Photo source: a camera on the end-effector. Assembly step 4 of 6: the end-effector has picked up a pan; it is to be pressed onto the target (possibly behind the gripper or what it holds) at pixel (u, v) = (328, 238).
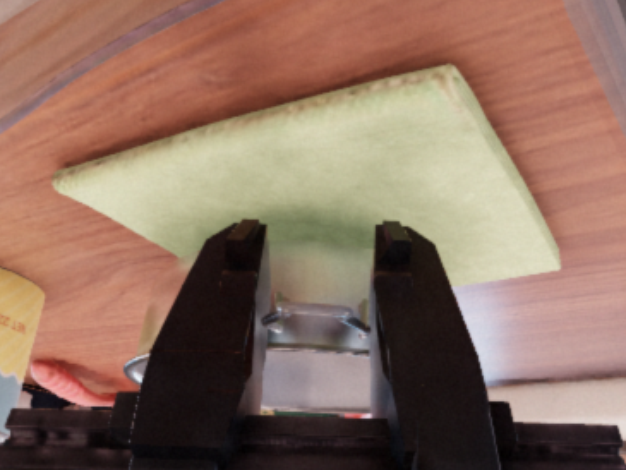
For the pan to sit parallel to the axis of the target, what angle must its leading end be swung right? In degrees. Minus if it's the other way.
0.6
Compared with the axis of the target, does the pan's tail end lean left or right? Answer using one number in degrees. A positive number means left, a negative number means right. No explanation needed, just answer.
-0.6
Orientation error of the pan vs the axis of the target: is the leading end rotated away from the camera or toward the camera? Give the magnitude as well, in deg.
Toward, 1.9 deg
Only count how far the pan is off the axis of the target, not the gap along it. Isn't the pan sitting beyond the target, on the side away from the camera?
Yes
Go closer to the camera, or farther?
Closer.
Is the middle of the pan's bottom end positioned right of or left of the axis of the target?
Left
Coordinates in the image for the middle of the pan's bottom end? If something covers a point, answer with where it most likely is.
(305, 290)
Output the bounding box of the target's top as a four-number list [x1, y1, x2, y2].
[47, 84, 566, 313]
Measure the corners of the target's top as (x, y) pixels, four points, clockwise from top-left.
(47, 192), (459, 84), (566, 277), (265, 313)
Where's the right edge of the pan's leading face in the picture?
(448, 298)
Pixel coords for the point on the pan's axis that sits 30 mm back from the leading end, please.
(300, 391)
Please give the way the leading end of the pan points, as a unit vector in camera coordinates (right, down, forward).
[0.05, -0.89, 0.44]
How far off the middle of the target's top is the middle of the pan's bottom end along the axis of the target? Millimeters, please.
7 mm
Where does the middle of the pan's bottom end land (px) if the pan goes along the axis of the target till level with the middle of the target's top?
(306, 270)
